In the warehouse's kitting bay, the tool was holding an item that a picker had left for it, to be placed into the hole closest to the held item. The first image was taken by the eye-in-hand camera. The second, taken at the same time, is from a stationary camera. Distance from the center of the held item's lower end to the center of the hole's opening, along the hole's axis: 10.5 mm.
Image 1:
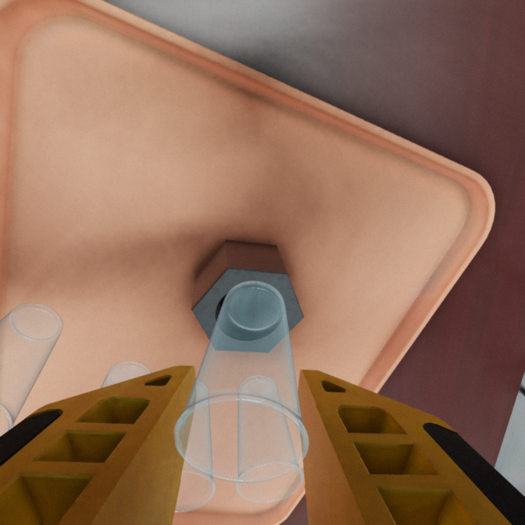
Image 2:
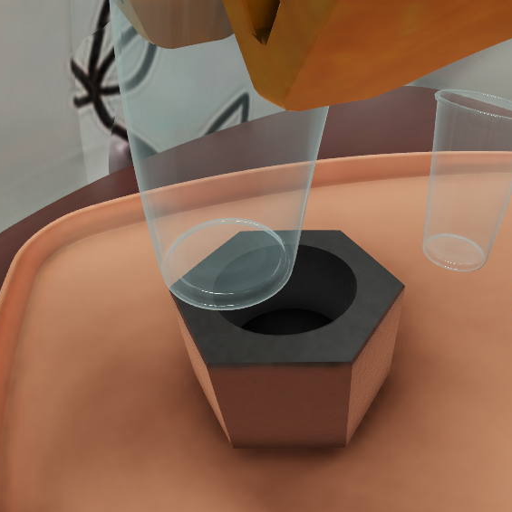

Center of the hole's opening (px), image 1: (249, 314)
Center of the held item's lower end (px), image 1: (254, 306)
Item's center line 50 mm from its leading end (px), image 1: (242, 426)
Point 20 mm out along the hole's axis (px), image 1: (254, 346)
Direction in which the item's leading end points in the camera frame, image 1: [0.04, -0.47, 0.88]
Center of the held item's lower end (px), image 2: (227, 260)
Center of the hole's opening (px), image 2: (284, 283)
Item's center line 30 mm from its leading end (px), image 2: (226, 94)
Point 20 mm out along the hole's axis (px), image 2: (280, 193)
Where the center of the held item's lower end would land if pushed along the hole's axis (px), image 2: (234, 305)
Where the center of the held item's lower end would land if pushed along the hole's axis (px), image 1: (251, 292)
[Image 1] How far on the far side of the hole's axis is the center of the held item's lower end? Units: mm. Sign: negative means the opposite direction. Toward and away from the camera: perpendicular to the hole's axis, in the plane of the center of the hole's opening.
-11.0
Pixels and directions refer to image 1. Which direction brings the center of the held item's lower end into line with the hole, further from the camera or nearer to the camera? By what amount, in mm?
Further, 11.0 mm
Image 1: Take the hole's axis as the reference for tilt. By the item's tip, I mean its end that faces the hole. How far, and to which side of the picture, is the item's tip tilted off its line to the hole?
9° to the right
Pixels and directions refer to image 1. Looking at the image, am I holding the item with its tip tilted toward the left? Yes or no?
No
